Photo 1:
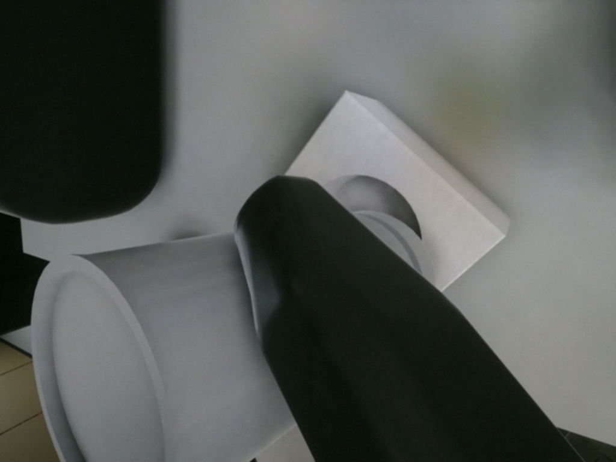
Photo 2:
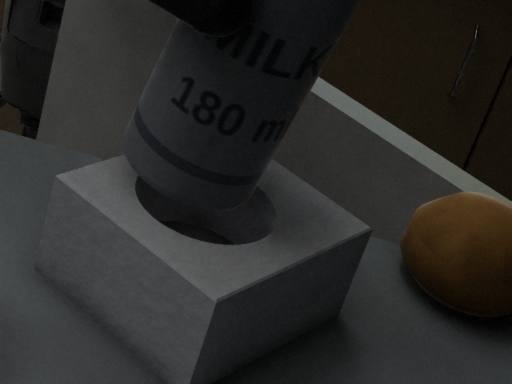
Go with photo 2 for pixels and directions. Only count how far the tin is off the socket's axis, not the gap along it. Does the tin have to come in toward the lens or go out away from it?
in
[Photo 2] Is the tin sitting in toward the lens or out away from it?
out
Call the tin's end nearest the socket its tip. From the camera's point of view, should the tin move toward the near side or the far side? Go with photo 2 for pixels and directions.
Toward the near side.
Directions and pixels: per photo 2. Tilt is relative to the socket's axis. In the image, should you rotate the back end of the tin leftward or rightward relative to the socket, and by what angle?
Leftward, 9°
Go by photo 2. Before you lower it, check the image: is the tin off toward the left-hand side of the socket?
Yes
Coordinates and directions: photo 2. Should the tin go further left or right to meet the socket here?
right
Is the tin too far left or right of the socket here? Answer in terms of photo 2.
left
